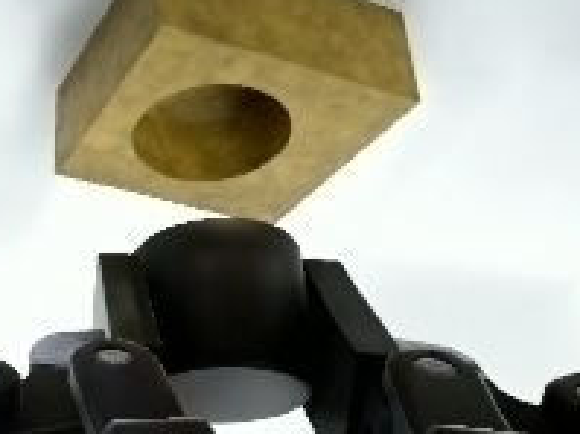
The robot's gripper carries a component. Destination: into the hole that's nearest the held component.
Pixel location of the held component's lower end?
x=213, y=259

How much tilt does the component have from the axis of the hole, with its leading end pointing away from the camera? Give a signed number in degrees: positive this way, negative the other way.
-1

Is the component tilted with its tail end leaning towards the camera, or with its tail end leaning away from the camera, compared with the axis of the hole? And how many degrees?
away, 1°

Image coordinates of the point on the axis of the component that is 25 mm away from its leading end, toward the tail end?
x=222, y=390

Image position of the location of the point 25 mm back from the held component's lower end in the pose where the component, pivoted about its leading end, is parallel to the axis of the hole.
x=221, y=389

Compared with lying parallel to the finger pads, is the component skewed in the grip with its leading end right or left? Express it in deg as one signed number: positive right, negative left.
0

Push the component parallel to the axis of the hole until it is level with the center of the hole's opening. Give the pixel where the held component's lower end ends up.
x=205, y=122

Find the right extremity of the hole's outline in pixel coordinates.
x=293, y=128

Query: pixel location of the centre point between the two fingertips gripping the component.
x=209, y=307

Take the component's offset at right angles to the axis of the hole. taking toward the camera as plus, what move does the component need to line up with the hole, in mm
-4.8 mm

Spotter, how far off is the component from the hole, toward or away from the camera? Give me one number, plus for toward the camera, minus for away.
+4.8 mm
